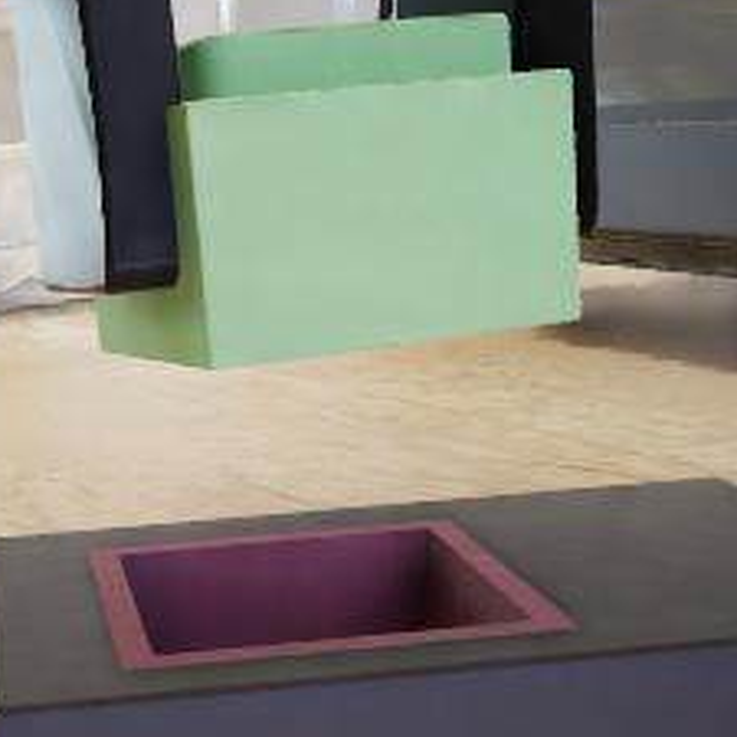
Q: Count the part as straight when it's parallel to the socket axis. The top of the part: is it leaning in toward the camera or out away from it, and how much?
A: Out away from the camera, 3.0 degrees
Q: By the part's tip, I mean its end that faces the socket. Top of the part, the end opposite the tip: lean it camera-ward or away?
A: Camera-ward
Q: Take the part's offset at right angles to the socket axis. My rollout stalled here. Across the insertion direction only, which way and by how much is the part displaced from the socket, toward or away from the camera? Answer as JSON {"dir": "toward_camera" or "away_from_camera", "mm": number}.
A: {"dir": "toward_camera", "mm": 3}
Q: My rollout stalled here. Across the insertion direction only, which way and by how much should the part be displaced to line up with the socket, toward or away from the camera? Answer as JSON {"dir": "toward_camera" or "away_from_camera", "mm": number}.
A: {"dir": "away_from_camera", "mm": 3}
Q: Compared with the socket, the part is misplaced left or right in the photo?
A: Right
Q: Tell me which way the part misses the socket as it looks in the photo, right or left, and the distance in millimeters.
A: Right, 2 millimeters
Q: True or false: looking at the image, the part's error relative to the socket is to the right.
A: True
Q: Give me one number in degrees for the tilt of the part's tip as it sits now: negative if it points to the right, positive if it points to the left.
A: -3.0°
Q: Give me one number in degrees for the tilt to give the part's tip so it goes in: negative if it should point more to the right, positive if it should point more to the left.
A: +3.0°
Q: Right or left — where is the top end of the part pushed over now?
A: It is pushed over to the left.
